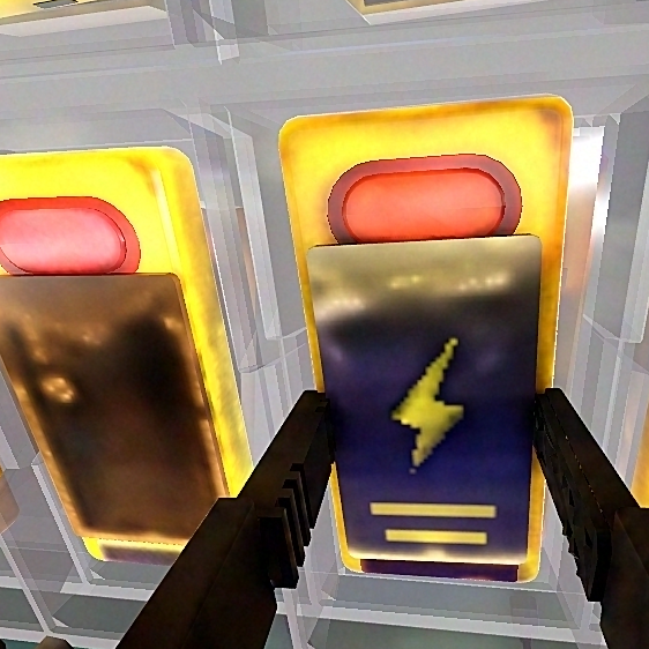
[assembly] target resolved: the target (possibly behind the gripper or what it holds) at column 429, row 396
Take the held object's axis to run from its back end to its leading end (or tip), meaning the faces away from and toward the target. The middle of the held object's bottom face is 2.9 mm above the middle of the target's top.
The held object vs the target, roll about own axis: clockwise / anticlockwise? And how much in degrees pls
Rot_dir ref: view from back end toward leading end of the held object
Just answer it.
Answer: 0°
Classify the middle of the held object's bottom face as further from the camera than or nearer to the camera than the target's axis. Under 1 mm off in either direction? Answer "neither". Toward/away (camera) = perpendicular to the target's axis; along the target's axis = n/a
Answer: further
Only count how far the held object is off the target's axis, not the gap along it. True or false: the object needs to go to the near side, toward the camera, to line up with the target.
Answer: True
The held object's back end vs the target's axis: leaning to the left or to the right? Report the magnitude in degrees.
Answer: right, 1°
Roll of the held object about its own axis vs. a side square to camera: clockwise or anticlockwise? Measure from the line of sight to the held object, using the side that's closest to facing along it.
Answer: anticlockwise
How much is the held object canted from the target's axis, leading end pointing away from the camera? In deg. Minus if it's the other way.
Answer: 1
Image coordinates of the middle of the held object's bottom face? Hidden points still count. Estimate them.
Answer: (428, 419)
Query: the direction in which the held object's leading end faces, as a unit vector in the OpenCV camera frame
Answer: [0.10, -0.33, 0.94]
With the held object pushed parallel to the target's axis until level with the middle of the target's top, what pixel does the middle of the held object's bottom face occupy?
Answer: (428, 412)
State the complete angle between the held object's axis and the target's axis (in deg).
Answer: 2°
